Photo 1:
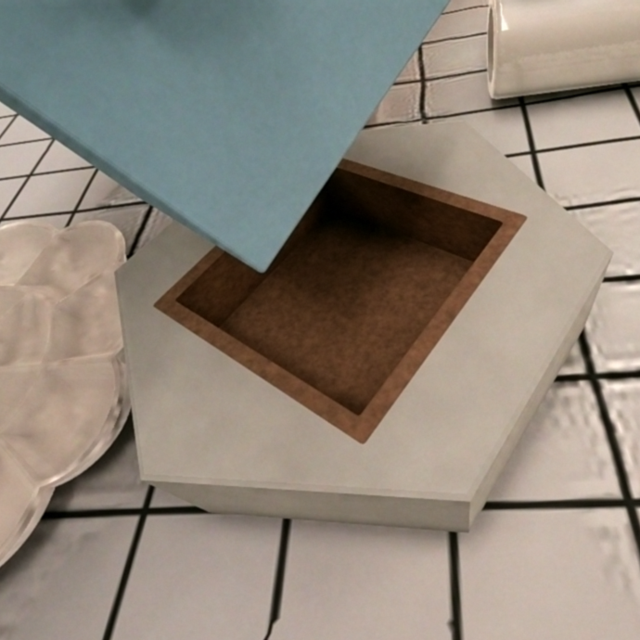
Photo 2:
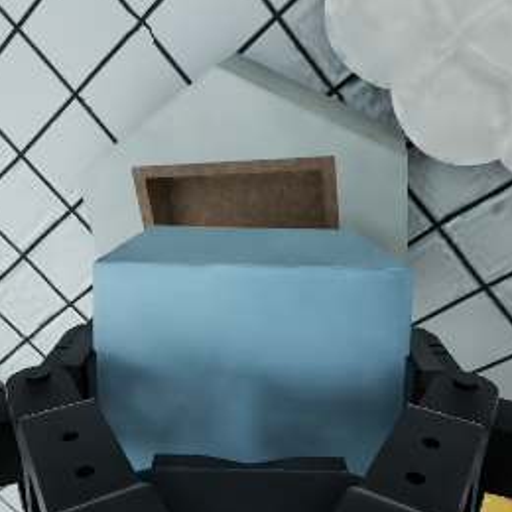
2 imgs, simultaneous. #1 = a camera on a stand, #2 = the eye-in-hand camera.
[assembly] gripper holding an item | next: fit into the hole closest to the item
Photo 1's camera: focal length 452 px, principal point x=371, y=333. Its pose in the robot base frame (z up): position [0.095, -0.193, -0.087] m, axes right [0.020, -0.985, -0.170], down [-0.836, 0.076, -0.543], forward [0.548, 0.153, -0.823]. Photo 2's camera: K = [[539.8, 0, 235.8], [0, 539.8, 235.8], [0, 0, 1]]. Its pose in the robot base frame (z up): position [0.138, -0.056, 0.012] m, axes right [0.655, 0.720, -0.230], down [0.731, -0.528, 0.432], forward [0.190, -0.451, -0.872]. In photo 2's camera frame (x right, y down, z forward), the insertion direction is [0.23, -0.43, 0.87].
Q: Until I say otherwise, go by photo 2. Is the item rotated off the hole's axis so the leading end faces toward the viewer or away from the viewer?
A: Away
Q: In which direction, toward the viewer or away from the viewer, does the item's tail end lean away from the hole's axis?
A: Toward
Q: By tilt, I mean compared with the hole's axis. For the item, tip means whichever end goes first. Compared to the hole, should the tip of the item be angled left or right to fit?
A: Right.
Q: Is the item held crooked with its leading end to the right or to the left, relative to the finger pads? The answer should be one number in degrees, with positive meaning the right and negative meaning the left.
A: 0
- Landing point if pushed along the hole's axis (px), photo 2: x=270, y=268
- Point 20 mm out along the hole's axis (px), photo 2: x=229, y=278
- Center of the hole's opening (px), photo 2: x=240, y=255
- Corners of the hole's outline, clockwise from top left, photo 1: x=173, y=300, x=319, y=161, x=503, y=222, x=360, y=417
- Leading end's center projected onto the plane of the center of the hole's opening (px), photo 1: x=318, y=235
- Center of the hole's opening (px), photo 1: x=335, y=261
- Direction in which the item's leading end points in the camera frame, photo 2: [0.02, -0.13, 0.99]
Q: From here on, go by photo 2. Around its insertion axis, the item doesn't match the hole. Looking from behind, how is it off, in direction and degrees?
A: Clockwise by 6°
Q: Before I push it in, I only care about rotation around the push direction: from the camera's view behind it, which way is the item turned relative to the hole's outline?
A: Clockwise
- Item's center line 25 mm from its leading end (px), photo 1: x=190, y=19
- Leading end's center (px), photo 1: x=272, y=112
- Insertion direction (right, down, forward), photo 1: [0.17, 0.54, 0.82]
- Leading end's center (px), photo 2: x=249, y=325
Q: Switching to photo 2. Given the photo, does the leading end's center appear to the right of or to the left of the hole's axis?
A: Right
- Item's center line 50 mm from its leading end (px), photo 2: x=249, y=381
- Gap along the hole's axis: 42.3 mm
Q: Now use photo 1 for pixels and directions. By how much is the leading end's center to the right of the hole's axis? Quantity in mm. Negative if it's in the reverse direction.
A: -2.3
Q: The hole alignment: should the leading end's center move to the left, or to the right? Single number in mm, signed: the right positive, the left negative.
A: +2.3
